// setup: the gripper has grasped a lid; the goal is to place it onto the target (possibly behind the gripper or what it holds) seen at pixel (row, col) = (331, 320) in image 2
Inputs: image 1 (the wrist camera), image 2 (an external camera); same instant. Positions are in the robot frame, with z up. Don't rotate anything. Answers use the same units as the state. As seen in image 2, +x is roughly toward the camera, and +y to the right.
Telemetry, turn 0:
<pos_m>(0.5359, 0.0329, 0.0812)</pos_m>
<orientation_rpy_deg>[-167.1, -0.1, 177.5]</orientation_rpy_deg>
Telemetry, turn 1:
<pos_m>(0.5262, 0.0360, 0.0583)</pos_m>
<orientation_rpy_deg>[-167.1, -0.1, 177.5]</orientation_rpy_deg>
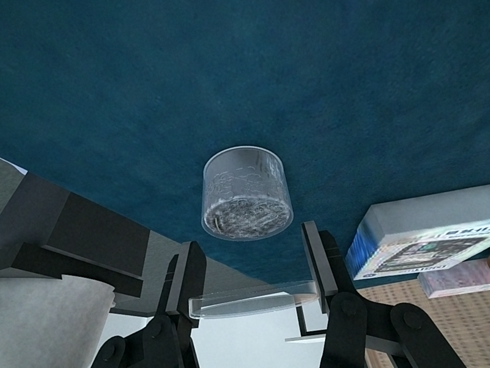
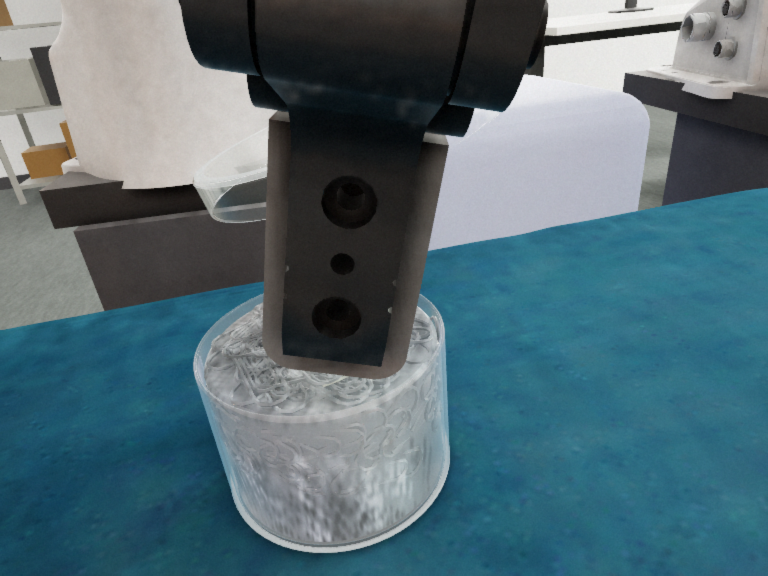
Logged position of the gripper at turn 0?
(0.5359, 0.0329, 0.0812)

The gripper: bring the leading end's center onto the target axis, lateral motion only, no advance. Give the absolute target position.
(0.5237, 0.0229, 0.0583)
